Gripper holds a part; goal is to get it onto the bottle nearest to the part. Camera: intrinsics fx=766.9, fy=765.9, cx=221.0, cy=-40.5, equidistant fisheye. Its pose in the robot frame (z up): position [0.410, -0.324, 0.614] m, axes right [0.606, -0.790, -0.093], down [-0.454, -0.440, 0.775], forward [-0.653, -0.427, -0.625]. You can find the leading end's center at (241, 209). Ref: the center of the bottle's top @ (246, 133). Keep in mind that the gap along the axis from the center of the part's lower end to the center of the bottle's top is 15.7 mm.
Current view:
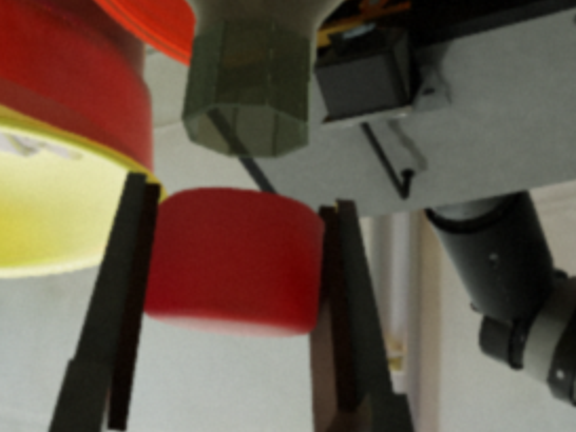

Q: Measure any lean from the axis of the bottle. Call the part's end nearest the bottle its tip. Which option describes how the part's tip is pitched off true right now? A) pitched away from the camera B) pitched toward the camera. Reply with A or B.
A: B

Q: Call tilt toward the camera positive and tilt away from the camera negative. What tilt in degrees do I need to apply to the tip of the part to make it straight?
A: -5.2°

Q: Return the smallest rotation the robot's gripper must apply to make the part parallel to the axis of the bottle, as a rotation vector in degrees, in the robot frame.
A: [-2, 5, 0]

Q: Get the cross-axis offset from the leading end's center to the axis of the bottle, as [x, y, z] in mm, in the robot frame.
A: [0.3, 0.6, 0.0]

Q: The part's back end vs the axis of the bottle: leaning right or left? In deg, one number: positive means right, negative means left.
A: -1.1

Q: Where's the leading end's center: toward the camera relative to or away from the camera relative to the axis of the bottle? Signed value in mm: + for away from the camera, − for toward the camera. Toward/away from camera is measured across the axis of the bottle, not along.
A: 1

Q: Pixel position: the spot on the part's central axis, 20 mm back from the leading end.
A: (229, 313)

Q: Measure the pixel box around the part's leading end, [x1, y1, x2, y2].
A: [160, 184, 321, 229]

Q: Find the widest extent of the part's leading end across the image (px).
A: 162 px

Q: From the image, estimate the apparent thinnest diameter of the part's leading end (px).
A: 42 px

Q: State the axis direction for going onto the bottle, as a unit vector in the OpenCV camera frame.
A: [0.09, -0.77, 0.63]

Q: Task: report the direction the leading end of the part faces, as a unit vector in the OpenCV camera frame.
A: [0.11, -0.83, 0.55]

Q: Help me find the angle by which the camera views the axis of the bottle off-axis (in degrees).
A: 64.1 deg

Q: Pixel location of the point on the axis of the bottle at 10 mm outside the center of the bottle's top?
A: (241, 180)

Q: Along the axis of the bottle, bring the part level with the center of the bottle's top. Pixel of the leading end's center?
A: (247, 135)

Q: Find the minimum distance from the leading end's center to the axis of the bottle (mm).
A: 1 mm
